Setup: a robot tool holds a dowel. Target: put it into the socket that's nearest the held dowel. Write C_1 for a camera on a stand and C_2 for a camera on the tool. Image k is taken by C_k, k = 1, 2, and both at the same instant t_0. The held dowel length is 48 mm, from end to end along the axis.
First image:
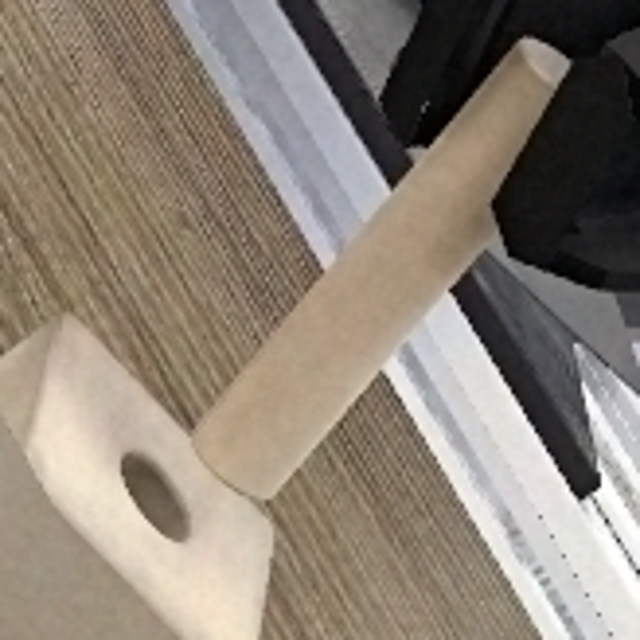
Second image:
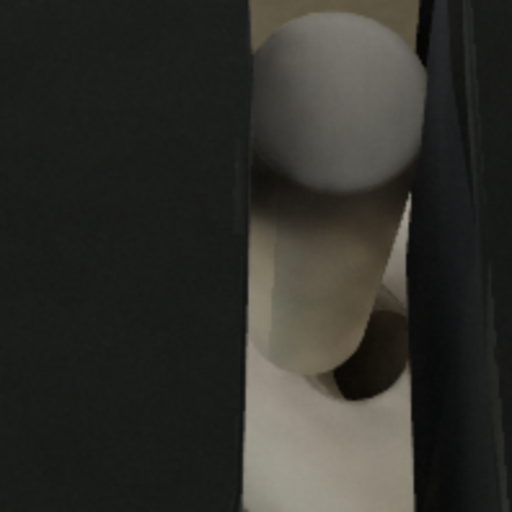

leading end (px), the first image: (229, 466)
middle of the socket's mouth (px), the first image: (158, 495)
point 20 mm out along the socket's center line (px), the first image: (325, 374)
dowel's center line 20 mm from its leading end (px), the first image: (366, 304)
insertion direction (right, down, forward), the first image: [-0.75, 0.56, 0.36]
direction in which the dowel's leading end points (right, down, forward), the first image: [-0.61, 0.73, 0.32]
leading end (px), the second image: (304, 312)
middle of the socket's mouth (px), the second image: (350, 338)
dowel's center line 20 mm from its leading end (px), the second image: (314, 244)
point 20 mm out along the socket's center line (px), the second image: (303, 299)
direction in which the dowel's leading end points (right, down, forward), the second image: [0.06, 0.46, 0.89]
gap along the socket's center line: 8.1 mm
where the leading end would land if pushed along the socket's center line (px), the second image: (323, 326)
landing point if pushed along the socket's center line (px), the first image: (163, 514)

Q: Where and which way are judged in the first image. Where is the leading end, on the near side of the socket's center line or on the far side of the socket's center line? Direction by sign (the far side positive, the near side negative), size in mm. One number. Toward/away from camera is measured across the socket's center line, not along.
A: -1.6

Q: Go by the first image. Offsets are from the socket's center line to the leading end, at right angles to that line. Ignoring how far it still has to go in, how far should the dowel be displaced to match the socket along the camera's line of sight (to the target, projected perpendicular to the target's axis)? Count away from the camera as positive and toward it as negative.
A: +1.6 mm

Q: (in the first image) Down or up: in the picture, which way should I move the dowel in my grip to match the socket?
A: up

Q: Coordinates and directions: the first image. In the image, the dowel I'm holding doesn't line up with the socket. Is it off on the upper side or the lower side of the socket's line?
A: lower
